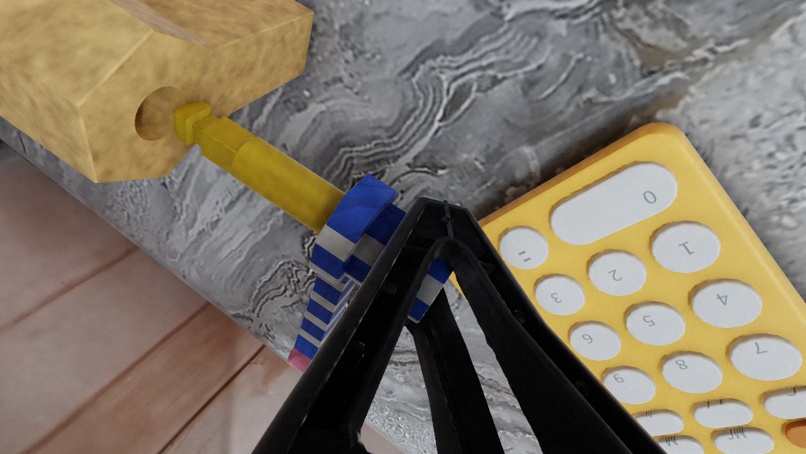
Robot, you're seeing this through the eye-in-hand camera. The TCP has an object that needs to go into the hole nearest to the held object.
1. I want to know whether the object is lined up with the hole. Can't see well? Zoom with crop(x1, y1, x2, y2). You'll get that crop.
crop(70, 20, 330, 280)
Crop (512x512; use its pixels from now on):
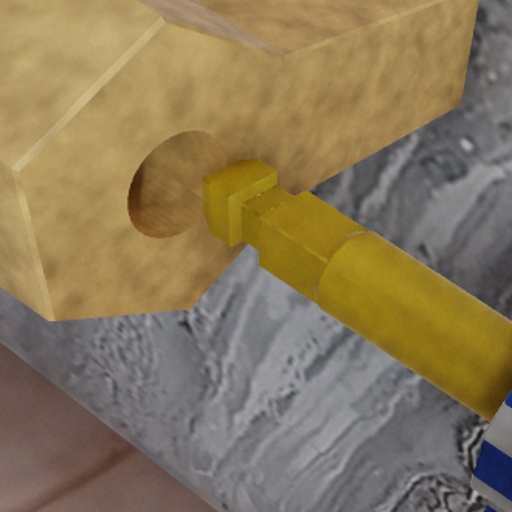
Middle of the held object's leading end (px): (220, 186)
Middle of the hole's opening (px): (179, 185)
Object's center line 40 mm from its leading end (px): (470, 351)
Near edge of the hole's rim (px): (142, 161)
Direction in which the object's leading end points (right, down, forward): [-0.83, -0.54, 0.11]
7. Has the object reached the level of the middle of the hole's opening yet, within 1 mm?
Yes
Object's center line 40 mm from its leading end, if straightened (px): (468, 350)
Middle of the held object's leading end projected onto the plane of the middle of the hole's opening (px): (220, 186)
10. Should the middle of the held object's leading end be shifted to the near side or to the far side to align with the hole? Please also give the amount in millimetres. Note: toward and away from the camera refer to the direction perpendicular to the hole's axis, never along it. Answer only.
Near side, 6.2 mm
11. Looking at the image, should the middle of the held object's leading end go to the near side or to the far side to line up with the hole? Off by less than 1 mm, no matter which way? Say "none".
Near side
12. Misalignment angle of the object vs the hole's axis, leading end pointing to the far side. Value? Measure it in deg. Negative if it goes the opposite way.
-0.9
